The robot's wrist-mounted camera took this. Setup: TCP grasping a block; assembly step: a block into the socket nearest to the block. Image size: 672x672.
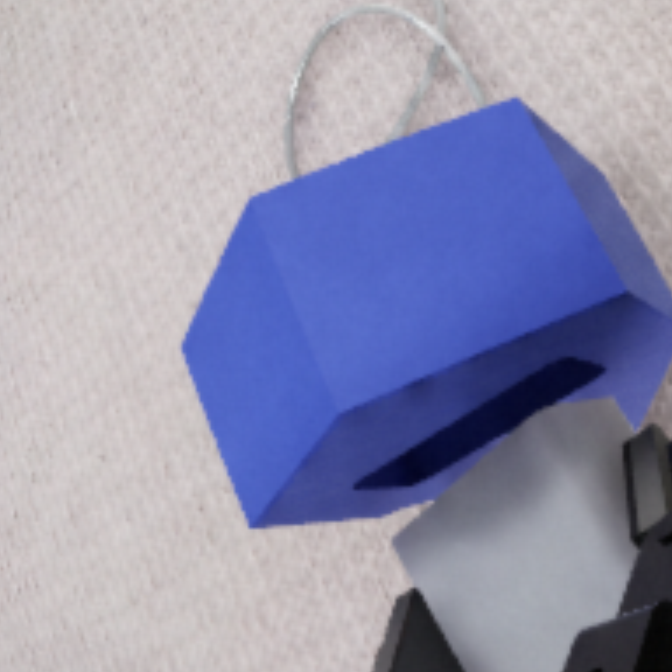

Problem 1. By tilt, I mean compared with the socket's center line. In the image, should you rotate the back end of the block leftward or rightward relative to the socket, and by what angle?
Leftward, 4°

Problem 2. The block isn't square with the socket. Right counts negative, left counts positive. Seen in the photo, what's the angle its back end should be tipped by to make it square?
4°

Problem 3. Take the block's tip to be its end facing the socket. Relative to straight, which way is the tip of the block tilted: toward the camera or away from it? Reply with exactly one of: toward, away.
away

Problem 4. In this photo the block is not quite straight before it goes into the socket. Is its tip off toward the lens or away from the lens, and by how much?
Away from the lens, 3°
